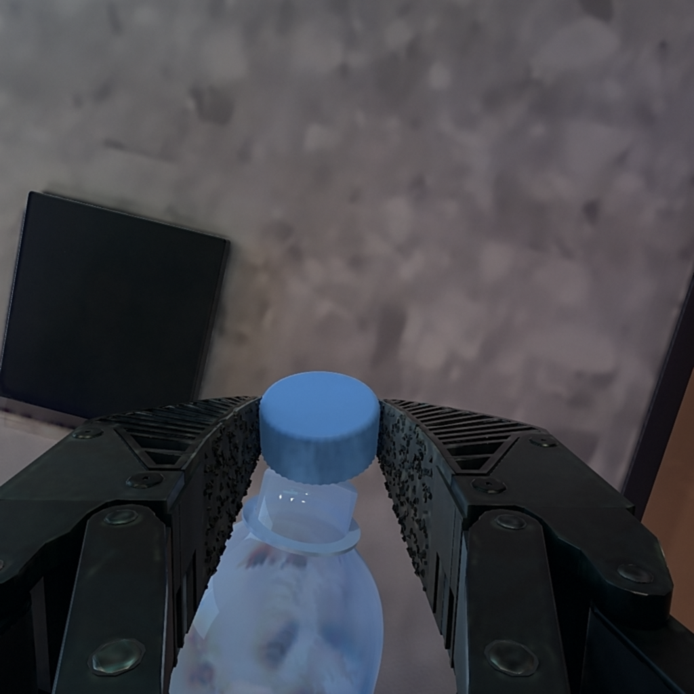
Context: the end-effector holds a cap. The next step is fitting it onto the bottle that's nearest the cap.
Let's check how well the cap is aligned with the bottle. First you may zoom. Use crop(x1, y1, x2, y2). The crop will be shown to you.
crop(230, 380, 430, 580)
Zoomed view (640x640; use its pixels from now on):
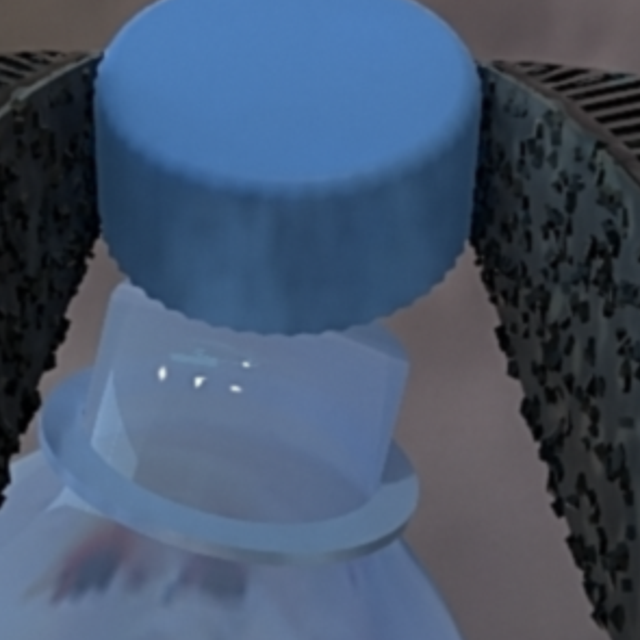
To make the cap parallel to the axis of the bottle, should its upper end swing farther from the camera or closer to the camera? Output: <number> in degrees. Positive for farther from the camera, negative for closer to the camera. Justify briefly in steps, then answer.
If it were straight, the cap would be seen about 71° from end-on
It's seen about 51° from end-on
Its upper end leans 71 - 51 = 20° closer to the camera, so its bottom points farther from the camera
Answer: +20
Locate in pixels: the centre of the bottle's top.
[260, 329]
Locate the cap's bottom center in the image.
[286, 206]
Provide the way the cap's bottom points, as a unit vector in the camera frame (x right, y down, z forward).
[-0.04, 0.87, 0.48]
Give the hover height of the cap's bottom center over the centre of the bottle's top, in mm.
10.6 mm
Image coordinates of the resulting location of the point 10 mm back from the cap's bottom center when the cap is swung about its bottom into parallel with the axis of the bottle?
[314, 91]
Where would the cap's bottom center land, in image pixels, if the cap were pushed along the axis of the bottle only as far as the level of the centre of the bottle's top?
[257, 326]
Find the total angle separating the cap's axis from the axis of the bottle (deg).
23 degrees
